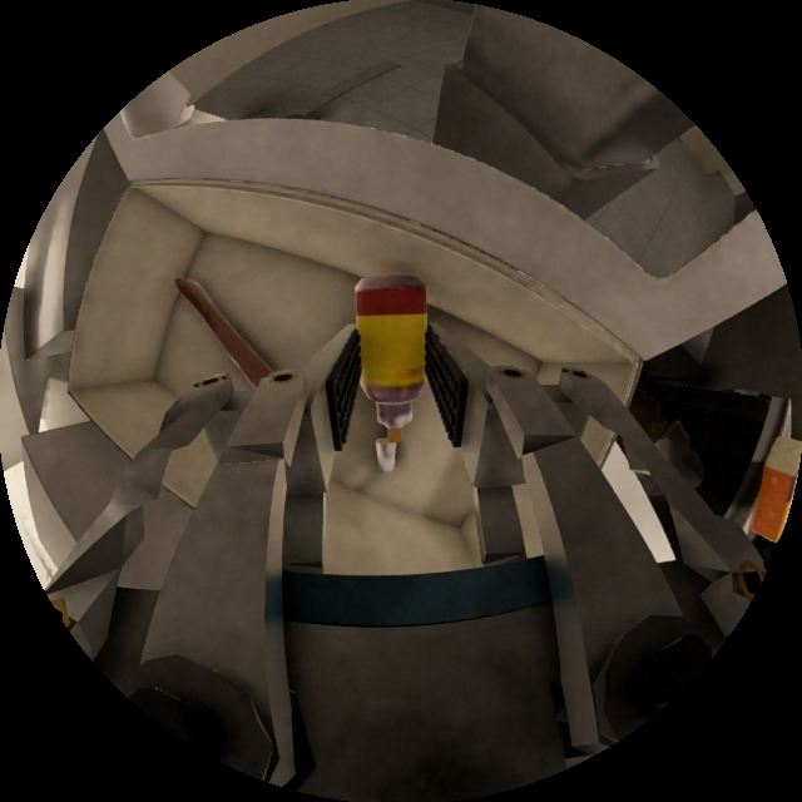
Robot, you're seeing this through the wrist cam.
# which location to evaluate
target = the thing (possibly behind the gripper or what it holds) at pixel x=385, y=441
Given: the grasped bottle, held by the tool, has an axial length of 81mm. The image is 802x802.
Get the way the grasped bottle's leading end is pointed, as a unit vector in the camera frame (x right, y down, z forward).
[0.02, 0.94, 0.33]
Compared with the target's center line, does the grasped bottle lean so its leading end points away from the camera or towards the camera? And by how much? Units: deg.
away, 10 degrees
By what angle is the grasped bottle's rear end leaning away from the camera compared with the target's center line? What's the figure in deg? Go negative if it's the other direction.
-10
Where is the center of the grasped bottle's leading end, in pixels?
(395, 439)
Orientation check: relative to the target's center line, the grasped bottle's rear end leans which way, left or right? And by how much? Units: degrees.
left, 1 degree
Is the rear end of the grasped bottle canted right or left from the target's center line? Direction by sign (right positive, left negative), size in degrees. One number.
-1
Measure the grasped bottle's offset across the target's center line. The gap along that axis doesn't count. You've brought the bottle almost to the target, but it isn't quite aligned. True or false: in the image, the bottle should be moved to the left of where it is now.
True
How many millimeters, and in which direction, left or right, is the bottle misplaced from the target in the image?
5.1 mm, right
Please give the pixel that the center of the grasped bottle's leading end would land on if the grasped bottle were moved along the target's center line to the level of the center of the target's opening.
(395, 440)
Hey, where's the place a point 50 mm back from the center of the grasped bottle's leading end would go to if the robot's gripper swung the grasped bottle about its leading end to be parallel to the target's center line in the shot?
(393, 342)
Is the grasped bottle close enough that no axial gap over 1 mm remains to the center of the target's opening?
yes
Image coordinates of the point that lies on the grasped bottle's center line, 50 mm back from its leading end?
(392, 343)
